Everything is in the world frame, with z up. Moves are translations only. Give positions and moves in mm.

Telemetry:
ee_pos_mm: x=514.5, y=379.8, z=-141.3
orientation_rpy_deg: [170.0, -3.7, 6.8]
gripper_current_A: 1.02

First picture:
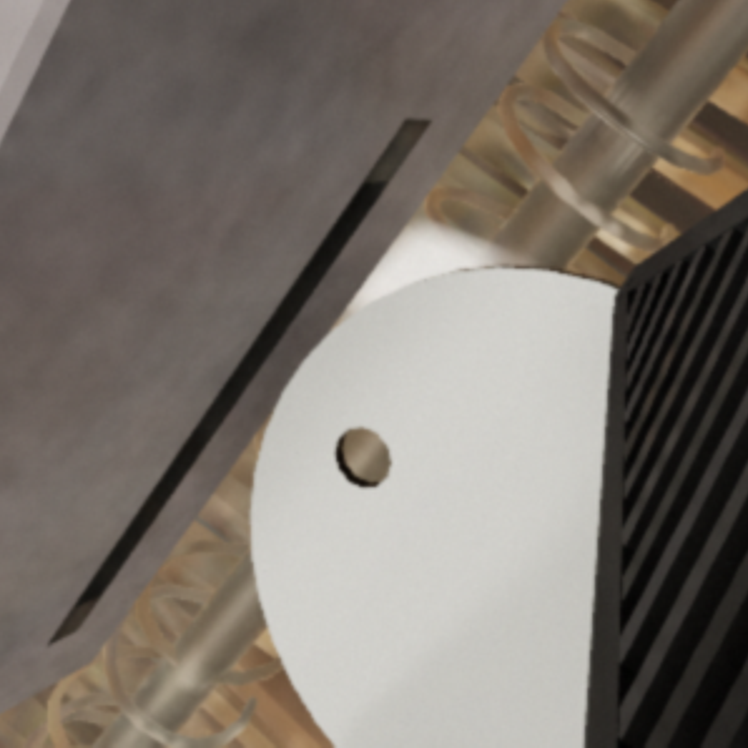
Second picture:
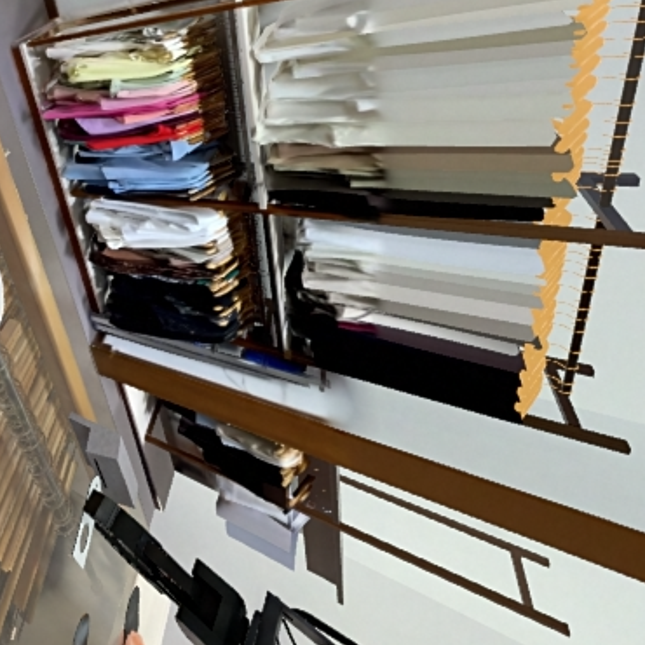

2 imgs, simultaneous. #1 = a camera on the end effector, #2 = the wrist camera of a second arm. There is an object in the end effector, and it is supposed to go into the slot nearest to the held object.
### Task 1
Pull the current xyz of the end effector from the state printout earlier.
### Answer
x=514.5, y=379.8, z=-141.3
